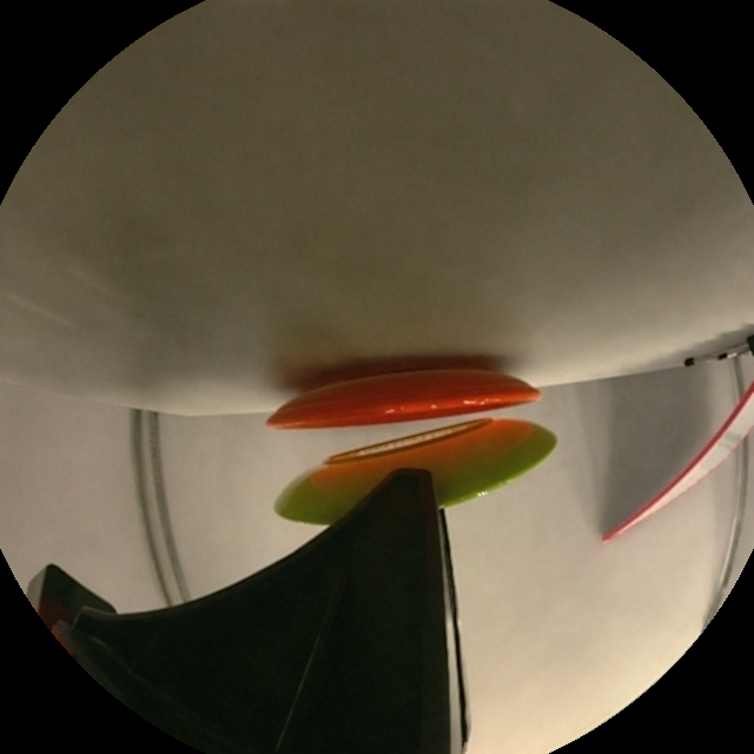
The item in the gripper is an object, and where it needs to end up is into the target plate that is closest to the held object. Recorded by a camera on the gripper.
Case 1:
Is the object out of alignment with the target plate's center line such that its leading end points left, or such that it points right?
left

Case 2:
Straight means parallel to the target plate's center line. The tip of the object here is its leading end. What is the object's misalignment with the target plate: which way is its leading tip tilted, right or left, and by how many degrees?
Left, 8 degrees

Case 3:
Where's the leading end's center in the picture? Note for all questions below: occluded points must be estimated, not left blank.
(407, 438)

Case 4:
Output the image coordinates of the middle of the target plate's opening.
(404, 419)

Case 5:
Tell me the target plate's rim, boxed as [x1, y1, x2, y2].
[272, 399, 535, 429]

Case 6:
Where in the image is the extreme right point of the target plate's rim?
(524, 404)

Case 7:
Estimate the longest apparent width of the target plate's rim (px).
264 px

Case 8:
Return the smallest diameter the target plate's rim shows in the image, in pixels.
12 px

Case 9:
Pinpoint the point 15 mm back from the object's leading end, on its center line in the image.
(413, 465)

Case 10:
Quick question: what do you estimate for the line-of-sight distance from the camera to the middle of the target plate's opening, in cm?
16.2 cm

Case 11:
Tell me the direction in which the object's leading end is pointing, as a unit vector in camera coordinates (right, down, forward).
[-0.23, -0.96, 0.19]

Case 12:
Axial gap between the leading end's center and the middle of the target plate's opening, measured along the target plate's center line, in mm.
10.8 mm

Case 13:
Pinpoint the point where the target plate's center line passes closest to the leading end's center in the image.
(406, 438)

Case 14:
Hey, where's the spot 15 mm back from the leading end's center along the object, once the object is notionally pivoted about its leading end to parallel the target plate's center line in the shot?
(409, 465)

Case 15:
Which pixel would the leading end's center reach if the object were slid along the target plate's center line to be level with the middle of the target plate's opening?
(405, 419)
